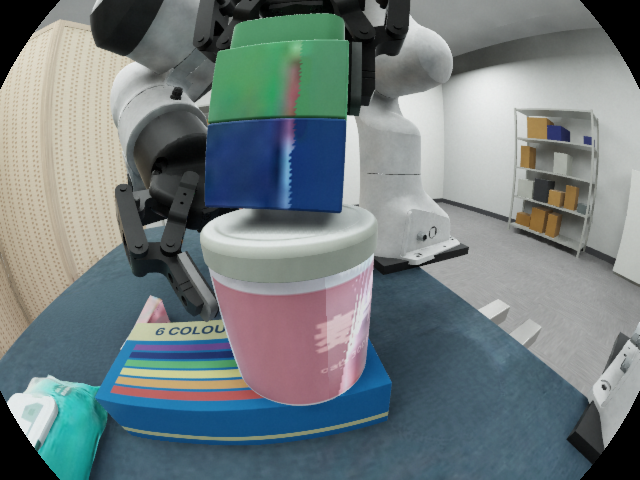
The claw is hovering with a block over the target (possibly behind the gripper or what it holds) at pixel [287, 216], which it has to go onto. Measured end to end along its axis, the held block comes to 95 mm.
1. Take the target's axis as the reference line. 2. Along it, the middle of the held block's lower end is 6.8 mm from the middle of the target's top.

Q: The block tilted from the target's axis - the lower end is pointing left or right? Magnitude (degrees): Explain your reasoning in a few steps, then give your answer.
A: Lower end at (284, 203)
50 mm back along its center line: (289, 111)
If it were straight, that would be at (279, 109)
The difference has a component of 9.9 px right
At about 1.92 px/mm, that's 9.9 / 1.92 = 5.2 mm
Its tail end leans asin(5.2 / 50) = 6° that way, so its lower end points left
Answer: 6° left
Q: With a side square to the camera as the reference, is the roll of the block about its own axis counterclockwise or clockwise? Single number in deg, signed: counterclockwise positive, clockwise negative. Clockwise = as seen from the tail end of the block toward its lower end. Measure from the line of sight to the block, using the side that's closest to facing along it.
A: -14
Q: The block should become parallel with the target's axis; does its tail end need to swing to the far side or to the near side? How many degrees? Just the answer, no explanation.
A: 5° to the near side
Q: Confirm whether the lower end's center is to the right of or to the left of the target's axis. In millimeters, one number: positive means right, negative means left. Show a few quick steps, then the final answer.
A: Lower end at (284, 203), target at (287, 216)
Gap along the axis ≈ 6.8 mm
Pushed straight on, it lands at (285, 216)
Its miss has a component of 2.0 px left
Scale that way ≈ 1.86 px/mm
Offset = 2.0 / 1.86 = 1.1 mm
Answer: -1.1
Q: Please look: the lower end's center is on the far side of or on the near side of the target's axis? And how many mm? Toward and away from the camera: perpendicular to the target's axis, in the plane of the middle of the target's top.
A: Unclear from this view: somewhere between 4.0 mm to the near side and 7.0 mm to the far side. I'd look again from closer, or from another side.
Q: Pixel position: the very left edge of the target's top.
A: (203, 224)
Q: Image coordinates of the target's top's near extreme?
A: (290, 247)
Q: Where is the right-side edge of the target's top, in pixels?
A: (371, 210)
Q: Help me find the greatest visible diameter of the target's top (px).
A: 175
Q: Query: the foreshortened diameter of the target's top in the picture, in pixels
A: 45
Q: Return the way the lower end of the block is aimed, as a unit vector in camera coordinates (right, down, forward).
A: [-0.05, 0.97, 0.23]
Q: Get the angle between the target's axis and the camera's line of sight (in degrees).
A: 77
